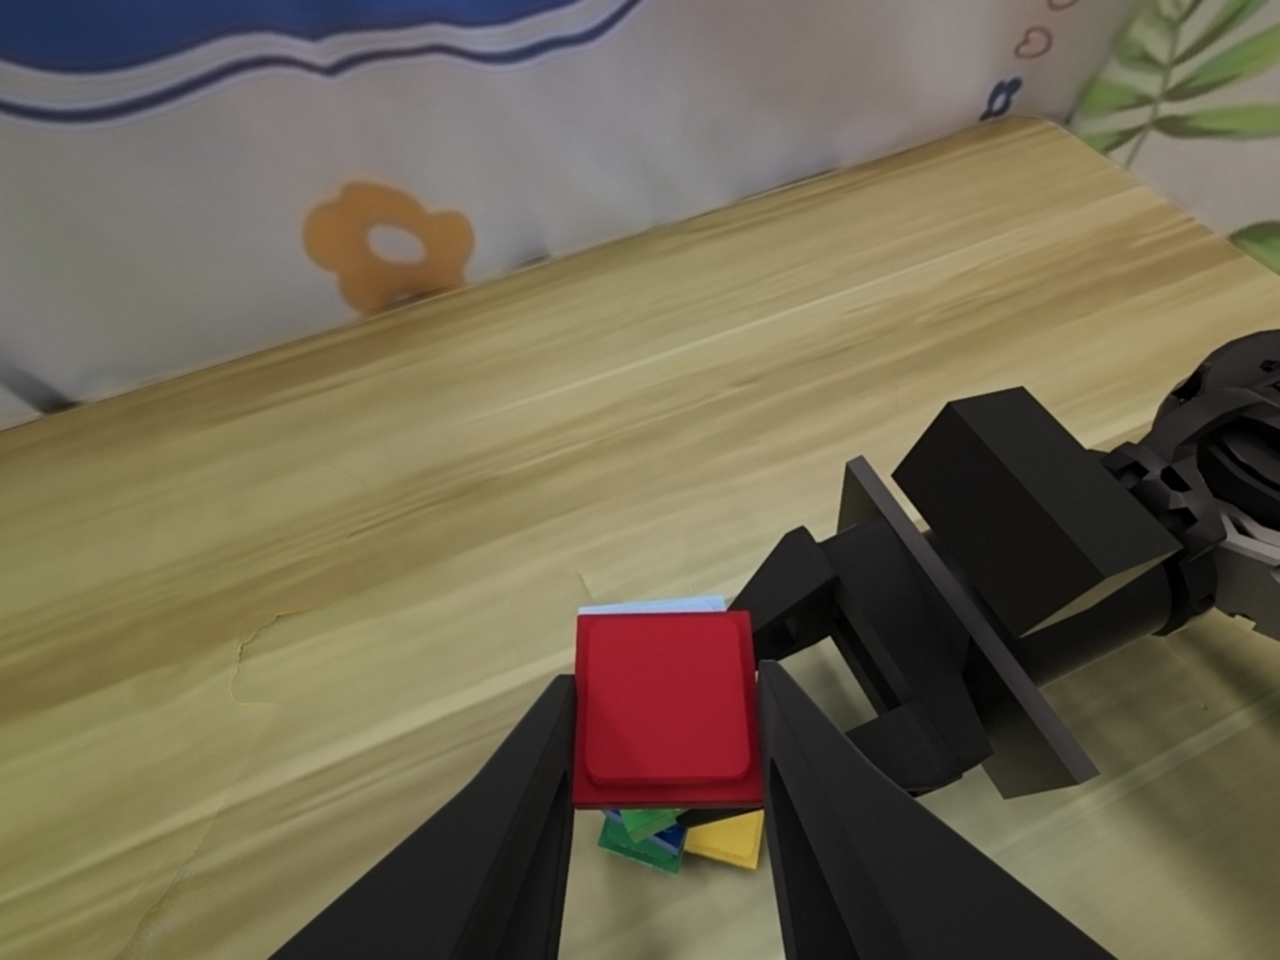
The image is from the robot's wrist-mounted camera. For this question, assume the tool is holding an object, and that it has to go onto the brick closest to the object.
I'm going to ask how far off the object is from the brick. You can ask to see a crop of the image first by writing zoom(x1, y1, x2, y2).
zoom(440, 470, 930, 960)
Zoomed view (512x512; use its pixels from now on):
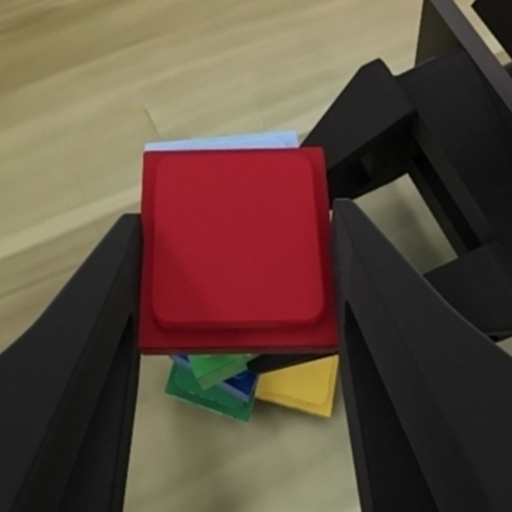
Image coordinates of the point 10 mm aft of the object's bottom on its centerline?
x=235, y=239
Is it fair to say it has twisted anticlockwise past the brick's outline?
No
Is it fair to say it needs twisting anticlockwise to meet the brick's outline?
Yes
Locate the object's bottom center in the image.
x=235, y=254
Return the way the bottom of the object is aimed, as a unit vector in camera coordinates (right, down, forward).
[0.03, 0.54, 0.84]
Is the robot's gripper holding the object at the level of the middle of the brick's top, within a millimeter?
No
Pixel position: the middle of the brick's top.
x=226, y=205
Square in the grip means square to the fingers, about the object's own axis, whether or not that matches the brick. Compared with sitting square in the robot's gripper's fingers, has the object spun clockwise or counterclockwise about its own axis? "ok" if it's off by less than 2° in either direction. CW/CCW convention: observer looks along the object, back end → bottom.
ok
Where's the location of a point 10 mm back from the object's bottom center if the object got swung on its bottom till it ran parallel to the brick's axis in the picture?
x=234, y=238
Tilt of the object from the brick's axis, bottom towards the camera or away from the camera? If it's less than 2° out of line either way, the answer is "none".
none
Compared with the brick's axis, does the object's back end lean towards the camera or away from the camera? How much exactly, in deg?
0°
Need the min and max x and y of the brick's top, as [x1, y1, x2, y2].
[153, 132, 308, 286]
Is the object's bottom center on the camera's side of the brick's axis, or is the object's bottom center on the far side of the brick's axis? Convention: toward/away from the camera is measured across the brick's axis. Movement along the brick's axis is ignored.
Camera's side
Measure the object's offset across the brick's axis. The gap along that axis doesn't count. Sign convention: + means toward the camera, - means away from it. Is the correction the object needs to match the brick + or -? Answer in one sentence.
The correction is -.
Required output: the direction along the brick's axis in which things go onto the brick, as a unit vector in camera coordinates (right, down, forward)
[0.05, 0.55, 0.83]
